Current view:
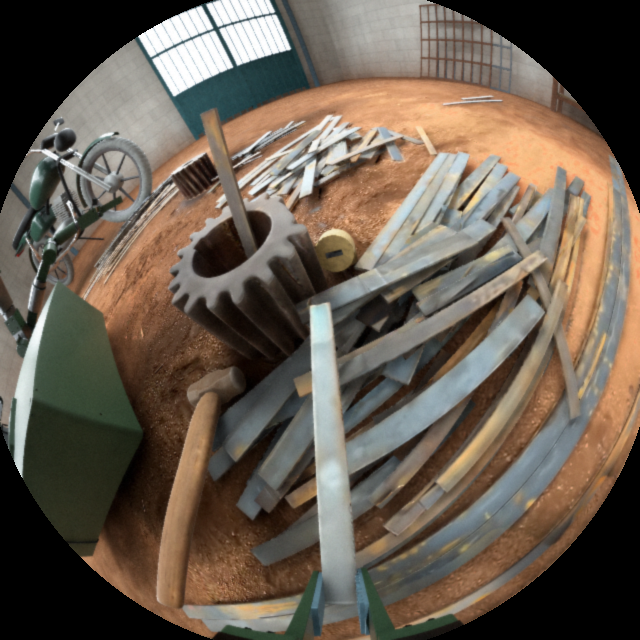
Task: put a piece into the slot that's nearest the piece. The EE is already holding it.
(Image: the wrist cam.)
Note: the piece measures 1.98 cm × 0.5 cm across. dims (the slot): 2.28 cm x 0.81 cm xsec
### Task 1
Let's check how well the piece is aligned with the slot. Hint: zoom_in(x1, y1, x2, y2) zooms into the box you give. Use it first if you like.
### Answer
zoom_in(240, 200, 410, 370)
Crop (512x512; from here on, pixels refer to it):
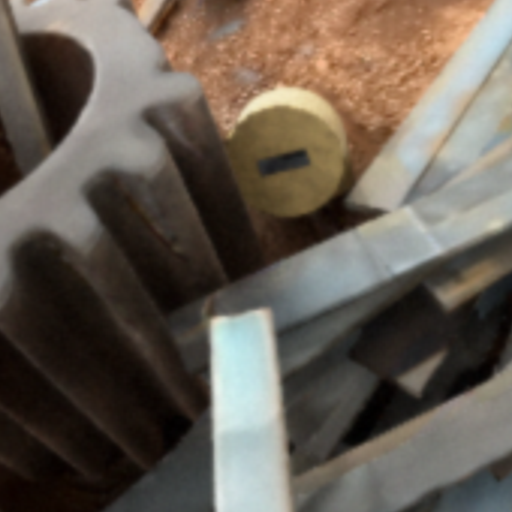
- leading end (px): (241, 319)
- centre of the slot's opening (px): (283, 162)
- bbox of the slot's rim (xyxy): [257, 149, 309, 176]
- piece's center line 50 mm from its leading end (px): (251, 448)
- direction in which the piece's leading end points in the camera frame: [-0.05, -0.74, 0.67]
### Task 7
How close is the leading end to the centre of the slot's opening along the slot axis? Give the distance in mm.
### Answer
Hard to tell at this size: about 113 to 147 mm. A closer look would settle it.
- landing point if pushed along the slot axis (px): (282, 174)
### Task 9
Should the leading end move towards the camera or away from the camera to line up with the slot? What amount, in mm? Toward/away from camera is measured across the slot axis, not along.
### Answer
towards, 5.7 mm
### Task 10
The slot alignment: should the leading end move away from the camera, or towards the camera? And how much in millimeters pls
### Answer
towards, 5.7 mm
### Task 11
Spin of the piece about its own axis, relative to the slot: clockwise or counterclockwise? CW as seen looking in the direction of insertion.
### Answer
clockwise
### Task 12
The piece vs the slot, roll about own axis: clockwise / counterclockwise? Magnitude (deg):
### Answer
clockwise, 8°
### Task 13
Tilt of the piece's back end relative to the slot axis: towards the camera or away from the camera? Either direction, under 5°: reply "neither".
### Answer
away
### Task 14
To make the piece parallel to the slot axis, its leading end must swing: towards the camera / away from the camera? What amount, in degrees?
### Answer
away, 8°
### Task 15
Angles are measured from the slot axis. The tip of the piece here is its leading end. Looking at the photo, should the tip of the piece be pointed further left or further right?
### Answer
It should be pointed further right.
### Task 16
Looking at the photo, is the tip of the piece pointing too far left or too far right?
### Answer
It's pointing too far left.
